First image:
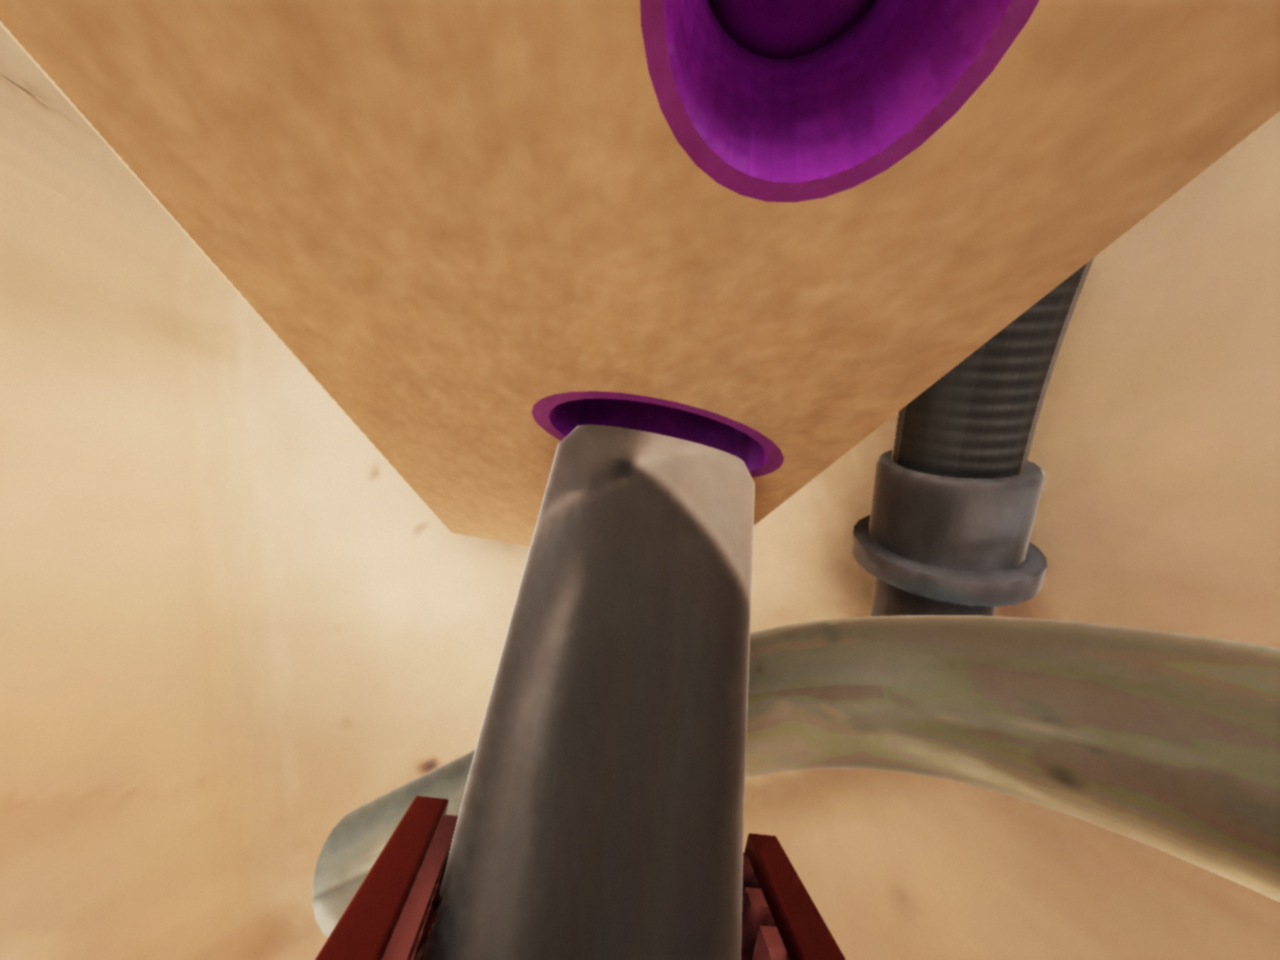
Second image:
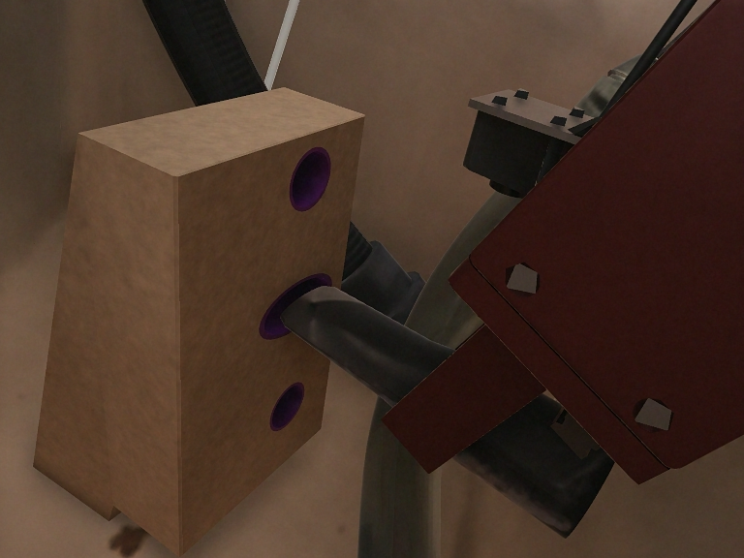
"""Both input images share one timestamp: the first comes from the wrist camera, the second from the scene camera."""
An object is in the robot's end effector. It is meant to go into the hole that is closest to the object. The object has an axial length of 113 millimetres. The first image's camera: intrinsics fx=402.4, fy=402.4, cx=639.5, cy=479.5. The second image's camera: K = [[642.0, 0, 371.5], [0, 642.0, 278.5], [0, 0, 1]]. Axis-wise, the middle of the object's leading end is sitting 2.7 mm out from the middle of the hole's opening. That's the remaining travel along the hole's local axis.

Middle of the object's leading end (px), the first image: (661, 445)
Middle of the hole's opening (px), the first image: (660, 441)
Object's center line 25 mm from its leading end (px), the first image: (636, 611)
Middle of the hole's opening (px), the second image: (297, 305)
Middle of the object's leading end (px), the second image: (304, 301)
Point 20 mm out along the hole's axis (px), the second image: (342, 328)
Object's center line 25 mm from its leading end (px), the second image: (359, 337)
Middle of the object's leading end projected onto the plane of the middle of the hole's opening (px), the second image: (298, 298)
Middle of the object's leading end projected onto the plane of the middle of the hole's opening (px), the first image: (663, 431)

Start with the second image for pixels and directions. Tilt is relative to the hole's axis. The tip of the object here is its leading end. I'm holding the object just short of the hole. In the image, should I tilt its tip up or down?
Down

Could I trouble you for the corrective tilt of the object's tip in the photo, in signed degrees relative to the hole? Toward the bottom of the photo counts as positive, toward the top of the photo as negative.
+6°

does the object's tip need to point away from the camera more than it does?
yes

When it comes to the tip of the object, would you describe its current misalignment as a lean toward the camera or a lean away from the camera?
Toward

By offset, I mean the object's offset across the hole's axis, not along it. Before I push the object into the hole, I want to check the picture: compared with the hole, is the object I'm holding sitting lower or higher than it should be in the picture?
higher

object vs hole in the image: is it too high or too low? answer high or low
high

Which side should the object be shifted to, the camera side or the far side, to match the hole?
The far side, 1.9 mm.

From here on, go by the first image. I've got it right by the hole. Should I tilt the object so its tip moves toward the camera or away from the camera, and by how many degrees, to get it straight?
Tip away from the camera, 7°
